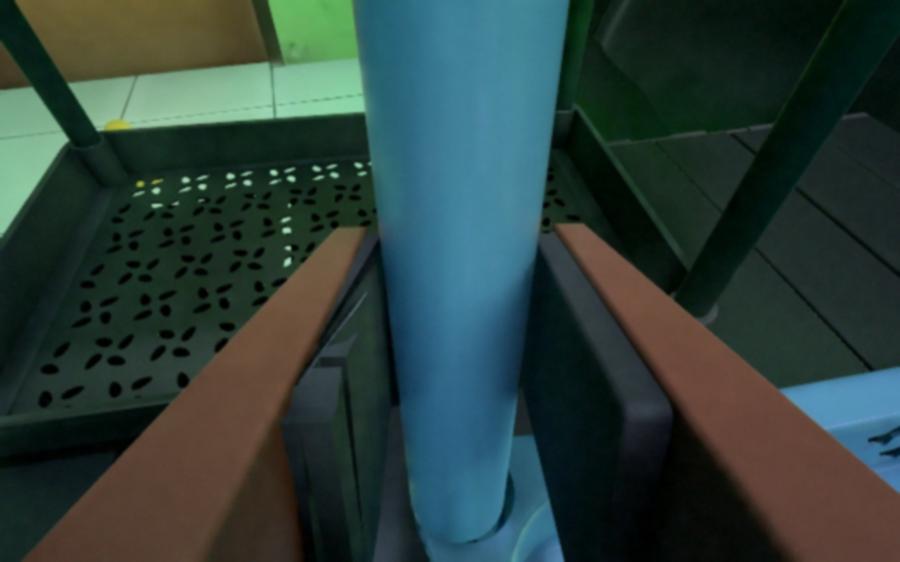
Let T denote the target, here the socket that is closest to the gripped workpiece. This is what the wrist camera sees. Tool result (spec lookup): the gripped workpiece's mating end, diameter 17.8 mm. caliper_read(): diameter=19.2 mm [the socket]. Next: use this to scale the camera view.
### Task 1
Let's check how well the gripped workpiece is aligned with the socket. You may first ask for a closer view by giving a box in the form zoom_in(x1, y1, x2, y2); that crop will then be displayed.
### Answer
zoom_in(210, 132, 640, 562)
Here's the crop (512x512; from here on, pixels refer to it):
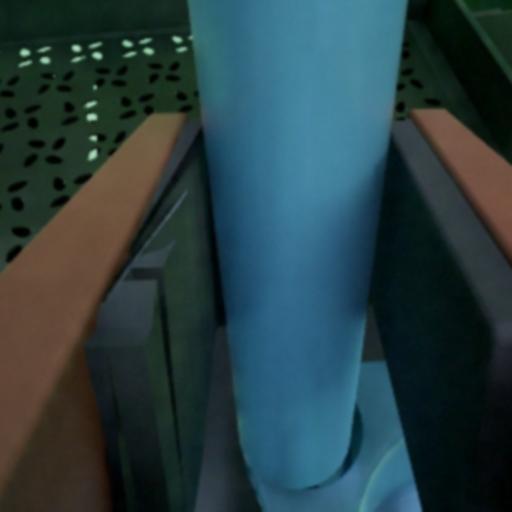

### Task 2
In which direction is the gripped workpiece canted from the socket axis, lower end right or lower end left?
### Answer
right

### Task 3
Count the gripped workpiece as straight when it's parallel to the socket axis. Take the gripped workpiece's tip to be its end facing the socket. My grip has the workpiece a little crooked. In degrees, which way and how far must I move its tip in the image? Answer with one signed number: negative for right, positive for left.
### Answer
3°

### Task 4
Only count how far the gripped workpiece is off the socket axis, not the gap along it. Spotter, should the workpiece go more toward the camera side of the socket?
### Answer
No

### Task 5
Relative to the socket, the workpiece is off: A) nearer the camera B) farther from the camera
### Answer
A

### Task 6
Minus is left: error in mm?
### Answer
-1.9 mm

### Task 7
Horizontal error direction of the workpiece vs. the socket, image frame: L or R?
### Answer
L

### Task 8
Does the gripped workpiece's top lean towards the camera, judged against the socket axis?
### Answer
no
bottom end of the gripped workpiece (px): [294, 437]
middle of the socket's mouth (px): [306, 425]
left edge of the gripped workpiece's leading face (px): [240, 431]
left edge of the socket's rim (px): [251, 418]
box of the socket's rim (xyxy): [251, 371, 362, 487]
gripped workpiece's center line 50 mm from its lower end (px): [296, 176]
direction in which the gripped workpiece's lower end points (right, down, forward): [0.00, 0.84, 0.55]
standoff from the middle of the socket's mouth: 7.0 mm
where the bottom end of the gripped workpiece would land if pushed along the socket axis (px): [293, 449]
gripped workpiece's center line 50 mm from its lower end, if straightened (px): [305, 274]
